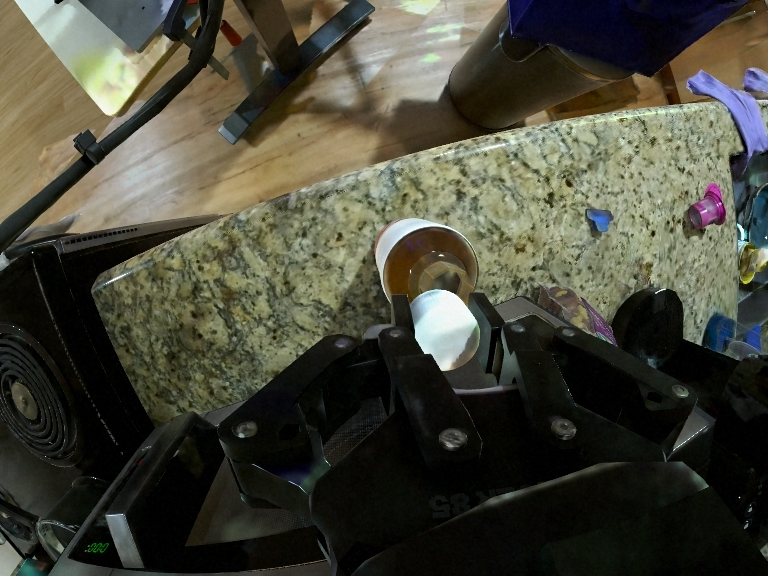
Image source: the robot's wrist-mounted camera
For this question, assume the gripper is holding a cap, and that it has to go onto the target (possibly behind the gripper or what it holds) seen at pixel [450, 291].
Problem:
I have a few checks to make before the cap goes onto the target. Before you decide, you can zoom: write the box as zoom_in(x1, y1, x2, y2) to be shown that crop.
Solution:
zoom_in(360, 220, 500, 360)
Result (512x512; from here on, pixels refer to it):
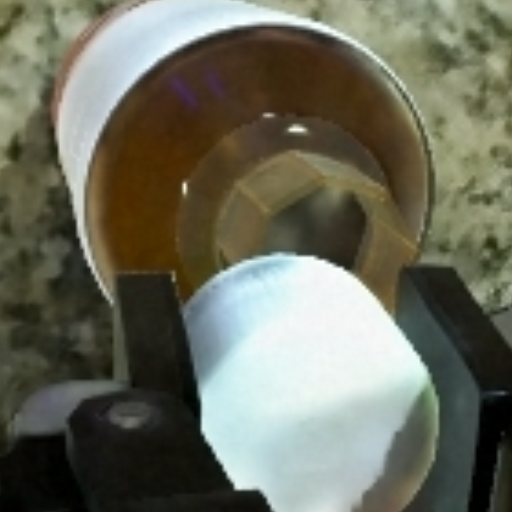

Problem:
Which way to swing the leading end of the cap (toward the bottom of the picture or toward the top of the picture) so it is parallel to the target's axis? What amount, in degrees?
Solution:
down, 5°

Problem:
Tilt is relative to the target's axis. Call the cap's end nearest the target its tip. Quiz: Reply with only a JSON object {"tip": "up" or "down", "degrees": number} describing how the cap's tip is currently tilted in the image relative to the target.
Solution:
{"tip": "up", "degrees": 5}

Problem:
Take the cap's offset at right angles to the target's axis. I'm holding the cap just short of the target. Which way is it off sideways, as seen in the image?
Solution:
Left.

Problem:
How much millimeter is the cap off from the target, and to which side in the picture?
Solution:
10.1 mm to the left

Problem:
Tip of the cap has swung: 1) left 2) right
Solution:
2

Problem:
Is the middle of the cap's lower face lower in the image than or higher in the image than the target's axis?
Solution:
lower

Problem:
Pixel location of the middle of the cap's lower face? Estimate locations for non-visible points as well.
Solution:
[279, 366]

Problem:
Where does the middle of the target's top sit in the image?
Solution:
[332, 262]

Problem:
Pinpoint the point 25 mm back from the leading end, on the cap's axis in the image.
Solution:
[314, 453]

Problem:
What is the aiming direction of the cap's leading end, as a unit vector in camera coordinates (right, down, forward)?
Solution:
[-0.02, -0.31, 0.95]

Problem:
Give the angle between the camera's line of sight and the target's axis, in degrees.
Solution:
20°

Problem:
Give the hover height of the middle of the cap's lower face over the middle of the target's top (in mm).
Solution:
14.2 mm

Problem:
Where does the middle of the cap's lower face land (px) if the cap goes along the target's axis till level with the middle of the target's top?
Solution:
[258, 334]
